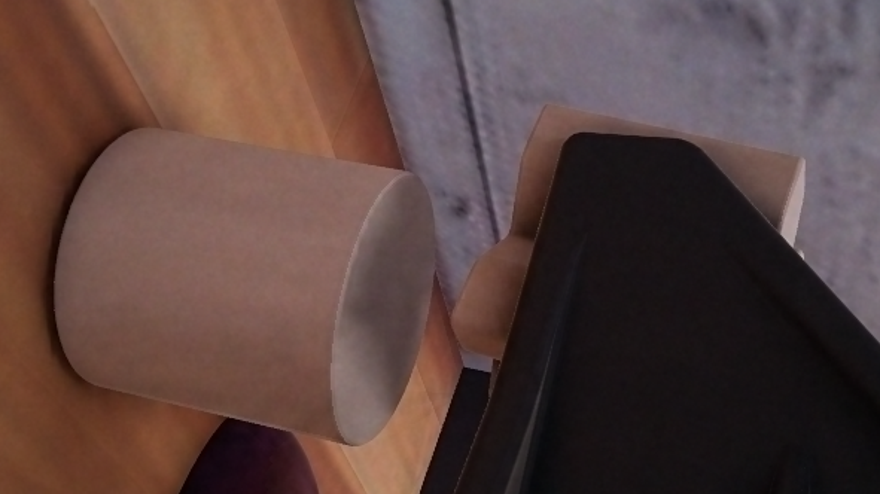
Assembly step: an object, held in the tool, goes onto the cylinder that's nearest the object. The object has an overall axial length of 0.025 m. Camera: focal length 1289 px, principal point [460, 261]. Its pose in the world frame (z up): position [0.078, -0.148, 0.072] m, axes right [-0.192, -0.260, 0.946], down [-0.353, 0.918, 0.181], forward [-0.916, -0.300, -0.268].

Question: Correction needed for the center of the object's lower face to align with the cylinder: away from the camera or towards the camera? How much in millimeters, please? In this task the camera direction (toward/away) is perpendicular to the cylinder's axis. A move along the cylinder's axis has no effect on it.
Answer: 1.8 mm towards

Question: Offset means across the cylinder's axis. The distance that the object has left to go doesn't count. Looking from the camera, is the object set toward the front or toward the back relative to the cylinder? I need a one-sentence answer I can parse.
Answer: It is set toward the back.

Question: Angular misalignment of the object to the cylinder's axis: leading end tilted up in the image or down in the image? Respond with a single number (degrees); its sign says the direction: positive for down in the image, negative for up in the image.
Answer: -4

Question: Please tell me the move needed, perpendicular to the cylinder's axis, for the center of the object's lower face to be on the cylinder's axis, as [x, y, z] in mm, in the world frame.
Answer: [-0.3, 7.1, 0.0]

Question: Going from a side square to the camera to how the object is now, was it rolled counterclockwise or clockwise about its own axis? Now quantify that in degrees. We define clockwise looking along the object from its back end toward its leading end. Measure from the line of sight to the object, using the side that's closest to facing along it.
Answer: 24° clockwise

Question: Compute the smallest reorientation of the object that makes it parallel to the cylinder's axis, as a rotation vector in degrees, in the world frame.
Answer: [6, -4, 0]

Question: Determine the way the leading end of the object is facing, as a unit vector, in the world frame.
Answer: [-0.08, -0.10, -0.99]

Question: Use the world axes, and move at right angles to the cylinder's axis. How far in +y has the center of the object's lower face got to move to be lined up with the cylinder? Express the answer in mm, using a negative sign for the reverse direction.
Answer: 7.1

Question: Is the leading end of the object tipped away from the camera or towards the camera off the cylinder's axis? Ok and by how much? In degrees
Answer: 6° away

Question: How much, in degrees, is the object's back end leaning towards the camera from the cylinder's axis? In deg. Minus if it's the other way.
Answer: 6
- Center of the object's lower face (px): [521, 266]
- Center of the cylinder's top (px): [390, 310]
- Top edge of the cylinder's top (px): [417, 172]
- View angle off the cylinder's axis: 72°
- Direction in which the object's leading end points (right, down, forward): [-0.90, -0.24, 0.37]
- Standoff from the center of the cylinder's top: 12.1 mm
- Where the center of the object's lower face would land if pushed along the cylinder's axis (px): [408, 245]
